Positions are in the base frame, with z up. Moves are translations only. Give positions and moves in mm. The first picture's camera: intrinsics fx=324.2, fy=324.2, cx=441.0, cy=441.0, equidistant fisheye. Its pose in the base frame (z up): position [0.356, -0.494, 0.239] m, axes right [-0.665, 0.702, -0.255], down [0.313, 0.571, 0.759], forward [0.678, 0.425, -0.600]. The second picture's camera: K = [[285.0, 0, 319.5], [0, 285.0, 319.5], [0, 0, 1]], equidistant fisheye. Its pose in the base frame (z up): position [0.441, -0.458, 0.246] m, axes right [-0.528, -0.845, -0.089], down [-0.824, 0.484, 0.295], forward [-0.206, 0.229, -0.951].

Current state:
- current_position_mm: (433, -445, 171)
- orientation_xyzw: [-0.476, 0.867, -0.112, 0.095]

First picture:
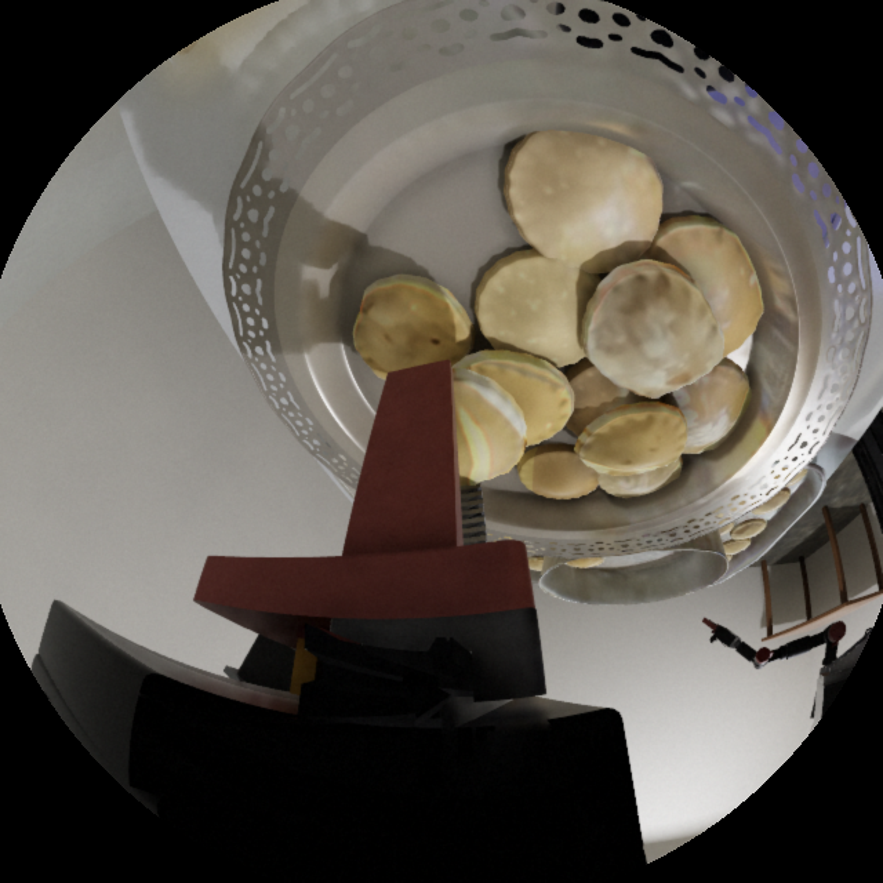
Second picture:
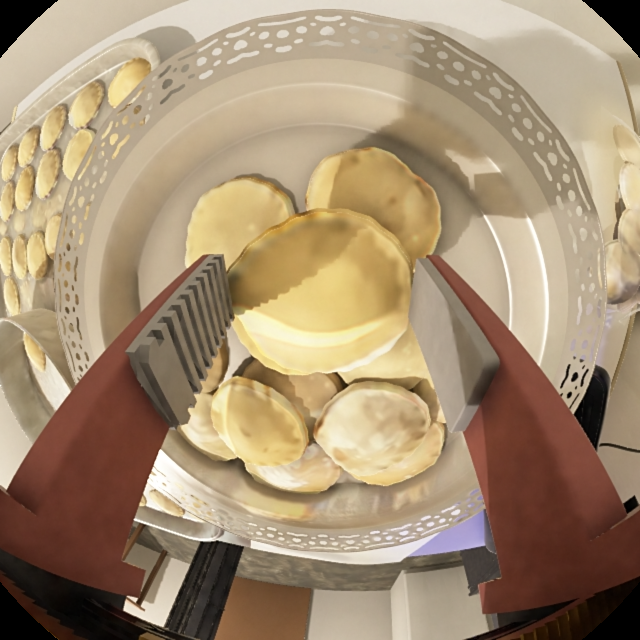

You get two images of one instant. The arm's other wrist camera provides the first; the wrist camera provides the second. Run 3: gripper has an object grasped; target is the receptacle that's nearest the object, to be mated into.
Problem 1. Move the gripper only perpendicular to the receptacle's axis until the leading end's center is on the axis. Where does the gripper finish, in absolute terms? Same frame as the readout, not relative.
(418, -428, 171)
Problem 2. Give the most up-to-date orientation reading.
[-0.476, 0.867, -0.112, 0.095]
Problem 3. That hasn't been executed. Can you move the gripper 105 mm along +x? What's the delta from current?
(105, 0, 0)
